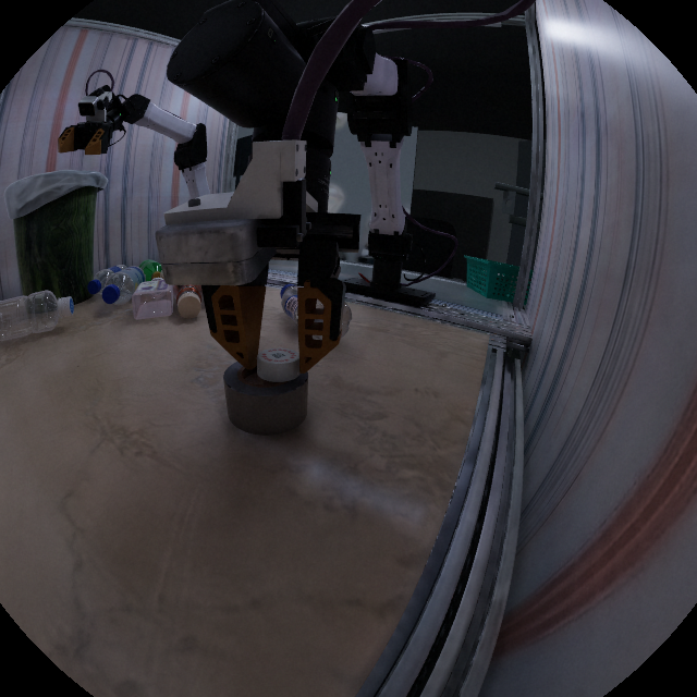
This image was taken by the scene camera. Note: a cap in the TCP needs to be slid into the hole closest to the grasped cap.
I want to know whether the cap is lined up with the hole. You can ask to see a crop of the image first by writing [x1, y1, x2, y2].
[220, 300, 350, 430]
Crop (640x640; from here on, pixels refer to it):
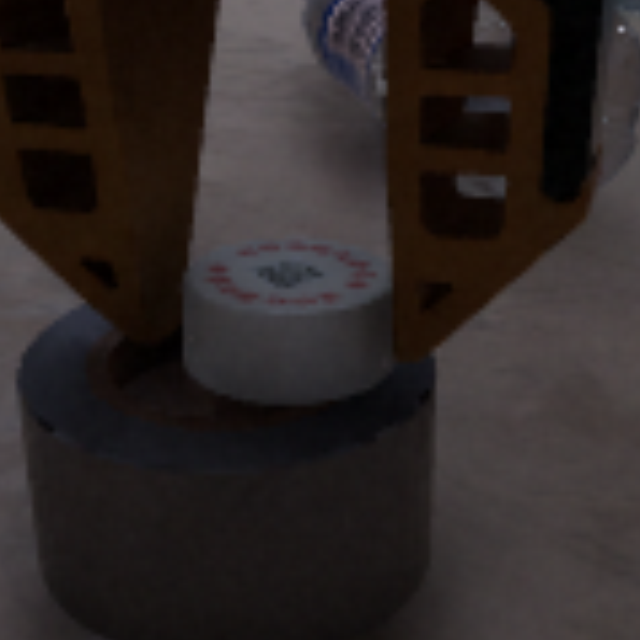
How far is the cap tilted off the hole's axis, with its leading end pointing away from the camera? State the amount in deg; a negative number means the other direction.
-2
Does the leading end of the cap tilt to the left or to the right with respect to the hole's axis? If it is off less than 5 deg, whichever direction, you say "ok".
ok
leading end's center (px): (290, 356)
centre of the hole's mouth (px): (225, 359)
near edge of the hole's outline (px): (225, 418)
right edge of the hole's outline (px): (345, 357)
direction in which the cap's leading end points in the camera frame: [-0.08, 0.93, 0.35]
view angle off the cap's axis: 64 deg
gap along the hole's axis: 0.5 mm
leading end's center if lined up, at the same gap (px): (225, 356)
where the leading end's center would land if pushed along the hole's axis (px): (290, 359)
